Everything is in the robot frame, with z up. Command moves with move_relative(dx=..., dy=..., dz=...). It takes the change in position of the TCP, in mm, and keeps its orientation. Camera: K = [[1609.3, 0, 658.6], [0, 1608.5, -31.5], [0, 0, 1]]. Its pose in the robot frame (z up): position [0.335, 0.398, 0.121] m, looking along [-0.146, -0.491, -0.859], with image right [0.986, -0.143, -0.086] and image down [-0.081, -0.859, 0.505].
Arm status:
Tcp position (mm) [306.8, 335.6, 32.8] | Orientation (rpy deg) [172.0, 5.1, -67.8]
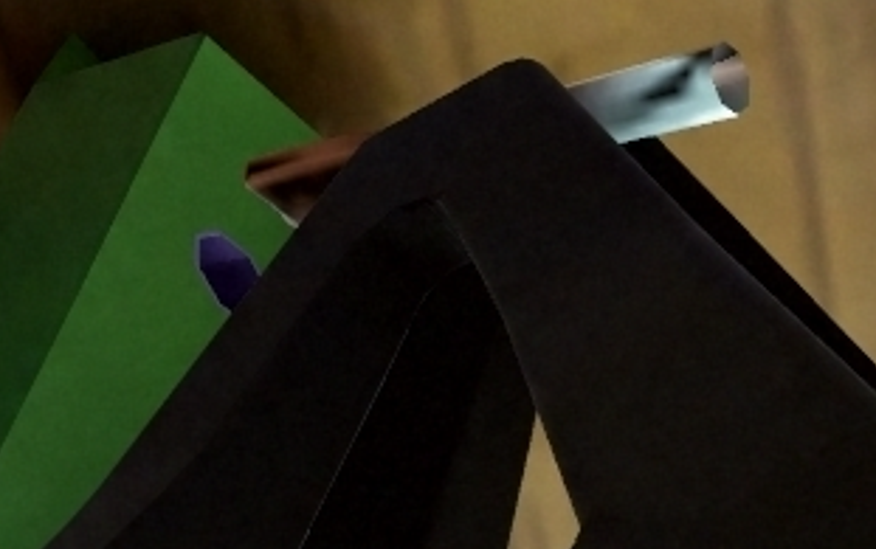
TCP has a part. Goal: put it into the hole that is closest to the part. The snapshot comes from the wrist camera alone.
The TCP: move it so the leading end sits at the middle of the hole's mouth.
move_relative(dx=-5.0, dy=-8.5, dz=-1.2)
